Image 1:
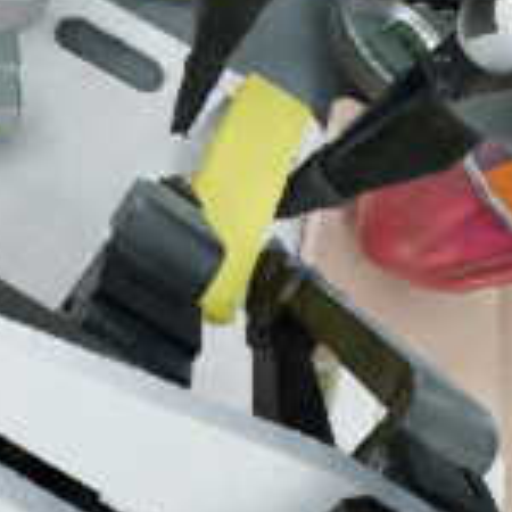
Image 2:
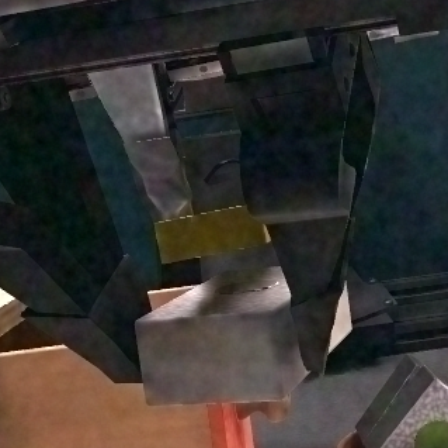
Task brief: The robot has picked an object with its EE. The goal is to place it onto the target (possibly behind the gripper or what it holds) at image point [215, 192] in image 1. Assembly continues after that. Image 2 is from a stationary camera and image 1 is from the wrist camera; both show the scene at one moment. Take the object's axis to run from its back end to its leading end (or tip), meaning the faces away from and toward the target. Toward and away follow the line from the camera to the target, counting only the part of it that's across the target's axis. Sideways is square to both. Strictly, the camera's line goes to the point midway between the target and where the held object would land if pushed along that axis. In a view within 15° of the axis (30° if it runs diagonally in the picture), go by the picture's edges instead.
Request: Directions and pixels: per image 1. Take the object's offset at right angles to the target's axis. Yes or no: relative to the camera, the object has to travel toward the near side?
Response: No
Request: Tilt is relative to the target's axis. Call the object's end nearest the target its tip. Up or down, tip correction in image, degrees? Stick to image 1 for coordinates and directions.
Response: Down 5°
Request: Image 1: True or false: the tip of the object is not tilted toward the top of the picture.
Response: False
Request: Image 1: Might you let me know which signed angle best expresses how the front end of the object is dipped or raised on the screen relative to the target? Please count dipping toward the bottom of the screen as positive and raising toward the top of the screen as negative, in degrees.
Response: -5°
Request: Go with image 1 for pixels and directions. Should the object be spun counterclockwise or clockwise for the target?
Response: Clockwise
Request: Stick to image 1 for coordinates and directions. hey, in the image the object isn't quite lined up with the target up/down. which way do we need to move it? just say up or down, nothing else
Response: up
